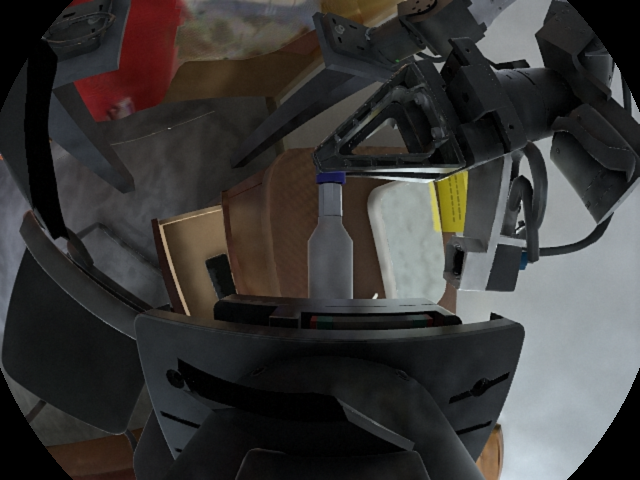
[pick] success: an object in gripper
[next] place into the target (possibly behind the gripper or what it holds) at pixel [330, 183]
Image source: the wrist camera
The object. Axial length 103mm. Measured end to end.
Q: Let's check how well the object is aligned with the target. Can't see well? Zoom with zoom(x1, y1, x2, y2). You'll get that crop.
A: zoom(290, 150, 410, 270)
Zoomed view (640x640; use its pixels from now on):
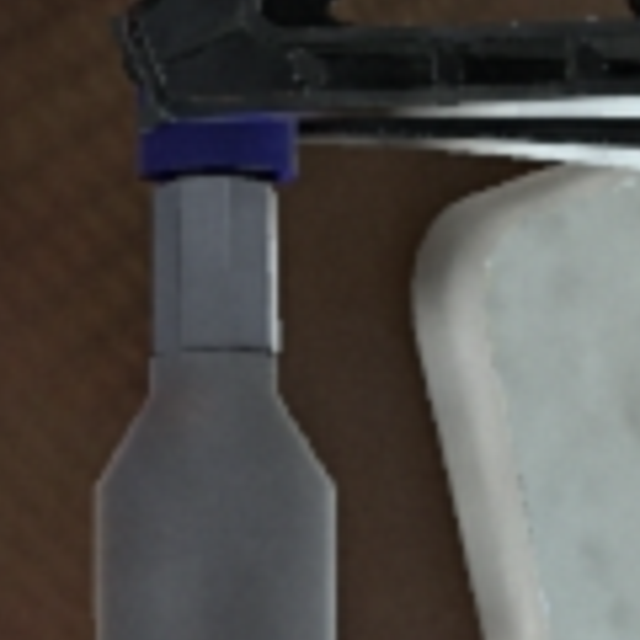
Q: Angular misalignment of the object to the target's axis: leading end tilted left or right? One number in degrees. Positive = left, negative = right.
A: +0.6
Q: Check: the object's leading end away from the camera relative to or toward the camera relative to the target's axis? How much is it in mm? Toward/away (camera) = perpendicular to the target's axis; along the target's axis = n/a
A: Can't tell exactly from this view: probably between 17.0 mm toward and 3.0 mm away. A closer look or another angle would help.
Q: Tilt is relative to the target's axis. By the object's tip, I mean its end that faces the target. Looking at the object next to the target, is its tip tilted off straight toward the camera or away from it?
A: Its tip is tilted off away from the camera.
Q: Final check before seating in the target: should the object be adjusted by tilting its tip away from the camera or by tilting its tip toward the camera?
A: It should be adjusted by tilting its tip 8.4° toward the camera.
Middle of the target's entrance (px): (216, 176)
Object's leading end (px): (214, 192)
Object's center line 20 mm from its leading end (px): (217, 370)
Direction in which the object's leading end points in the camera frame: [-0.01, -1.00, 0.03]
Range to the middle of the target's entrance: 14.3 cm
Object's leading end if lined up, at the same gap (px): (216, 194)
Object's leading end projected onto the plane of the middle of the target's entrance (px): (214, 174)
